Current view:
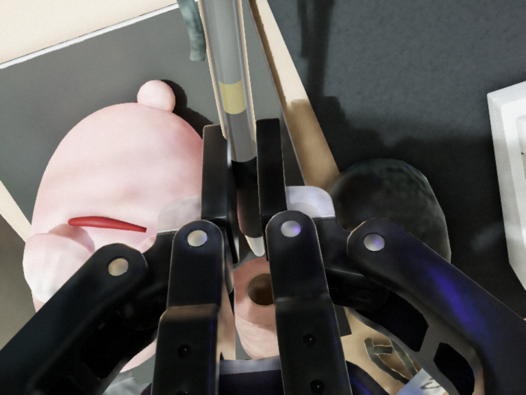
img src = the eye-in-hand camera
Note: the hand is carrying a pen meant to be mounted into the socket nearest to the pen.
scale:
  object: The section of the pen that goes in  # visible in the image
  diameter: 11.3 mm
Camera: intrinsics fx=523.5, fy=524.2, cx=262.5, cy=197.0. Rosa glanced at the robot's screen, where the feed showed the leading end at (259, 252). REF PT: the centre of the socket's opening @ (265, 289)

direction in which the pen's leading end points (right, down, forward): [0.08, 0.63, 0.77]
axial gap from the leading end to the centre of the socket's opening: 30.8 mm
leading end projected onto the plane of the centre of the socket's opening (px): (267, 292)
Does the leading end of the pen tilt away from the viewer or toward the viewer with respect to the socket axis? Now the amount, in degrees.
0 degrees
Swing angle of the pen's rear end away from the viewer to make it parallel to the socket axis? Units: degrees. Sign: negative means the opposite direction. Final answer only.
0
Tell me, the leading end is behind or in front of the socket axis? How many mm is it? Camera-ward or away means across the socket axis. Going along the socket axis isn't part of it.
1.6 mm in front
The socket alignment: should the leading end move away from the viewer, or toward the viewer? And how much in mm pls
1.6 mm away
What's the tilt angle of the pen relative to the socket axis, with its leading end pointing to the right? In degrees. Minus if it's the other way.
-1
